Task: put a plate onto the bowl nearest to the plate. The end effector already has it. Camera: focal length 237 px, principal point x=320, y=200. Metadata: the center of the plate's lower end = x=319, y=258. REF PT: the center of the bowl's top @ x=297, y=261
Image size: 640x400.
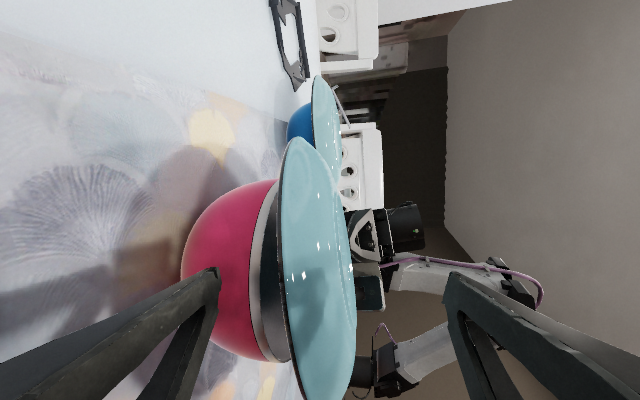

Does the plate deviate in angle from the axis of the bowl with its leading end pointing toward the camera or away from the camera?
Toward
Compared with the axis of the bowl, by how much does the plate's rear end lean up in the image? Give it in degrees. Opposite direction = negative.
7
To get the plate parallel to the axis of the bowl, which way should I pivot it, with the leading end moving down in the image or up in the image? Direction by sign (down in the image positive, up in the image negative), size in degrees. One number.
-7
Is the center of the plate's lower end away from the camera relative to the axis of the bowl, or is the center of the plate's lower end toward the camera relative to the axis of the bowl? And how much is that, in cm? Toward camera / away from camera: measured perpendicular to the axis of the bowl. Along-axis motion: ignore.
Unclear from this view: probably between 0.5 cm away and 1.5 cm away. I'd look again from closer, or from another side.
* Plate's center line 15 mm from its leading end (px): x=338, y=256
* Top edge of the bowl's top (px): x=300, y=181
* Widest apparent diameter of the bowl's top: 186 px
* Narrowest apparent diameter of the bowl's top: 57 px
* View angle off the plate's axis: 79 degrees
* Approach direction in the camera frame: [-0.98, 0.04, 0.21]
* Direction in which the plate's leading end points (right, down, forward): [-0.98, 0.15, 0.15]
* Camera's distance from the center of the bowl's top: 17.9 cm
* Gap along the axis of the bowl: 1.4 cm
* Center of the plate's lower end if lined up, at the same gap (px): x=316, y=262
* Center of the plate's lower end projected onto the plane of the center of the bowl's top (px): x=301, y=258
